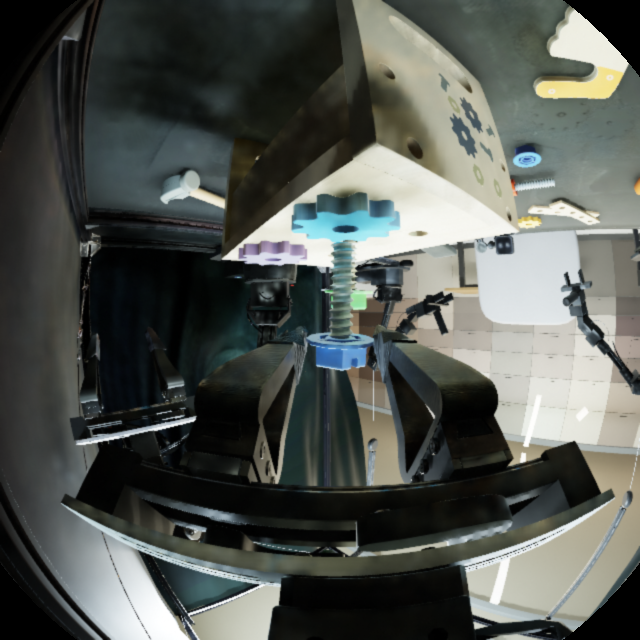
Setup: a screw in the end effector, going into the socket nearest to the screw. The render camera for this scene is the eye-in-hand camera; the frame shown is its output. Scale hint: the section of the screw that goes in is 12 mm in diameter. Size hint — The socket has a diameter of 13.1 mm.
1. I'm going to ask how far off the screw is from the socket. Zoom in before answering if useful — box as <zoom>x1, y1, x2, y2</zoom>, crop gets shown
<zoom>260, 220, 420, 380</zoom>
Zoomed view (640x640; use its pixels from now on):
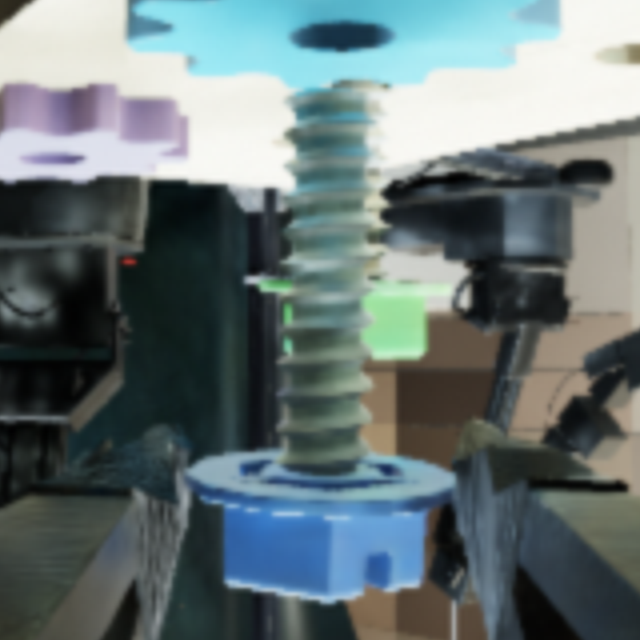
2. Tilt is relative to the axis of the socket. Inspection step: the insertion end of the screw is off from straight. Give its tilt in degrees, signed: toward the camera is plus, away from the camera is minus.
5°
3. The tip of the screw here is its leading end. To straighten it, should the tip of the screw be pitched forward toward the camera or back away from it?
The tip should be pitched back away from the camera.
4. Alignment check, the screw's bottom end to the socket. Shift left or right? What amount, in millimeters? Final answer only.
right, 2.0 mm
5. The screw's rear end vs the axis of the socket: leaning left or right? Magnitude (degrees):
left, 2°
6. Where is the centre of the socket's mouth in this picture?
(342, 37)
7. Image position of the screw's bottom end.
(327, 91)
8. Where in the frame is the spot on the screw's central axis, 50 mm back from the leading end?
(317, 497)
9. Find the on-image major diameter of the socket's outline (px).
108 px
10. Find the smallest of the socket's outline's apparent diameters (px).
30 px
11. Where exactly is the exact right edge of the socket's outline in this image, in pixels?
(396, 37)
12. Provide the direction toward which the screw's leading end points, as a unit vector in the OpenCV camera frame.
[0.02, -0.99, -0.12]
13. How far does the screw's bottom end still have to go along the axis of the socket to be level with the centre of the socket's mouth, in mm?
6.9 mm
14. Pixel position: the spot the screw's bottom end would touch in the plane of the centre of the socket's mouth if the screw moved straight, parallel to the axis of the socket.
(326, 38)
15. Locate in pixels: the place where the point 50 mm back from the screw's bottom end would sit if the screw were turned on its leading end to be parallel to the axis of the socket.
(332, 503)
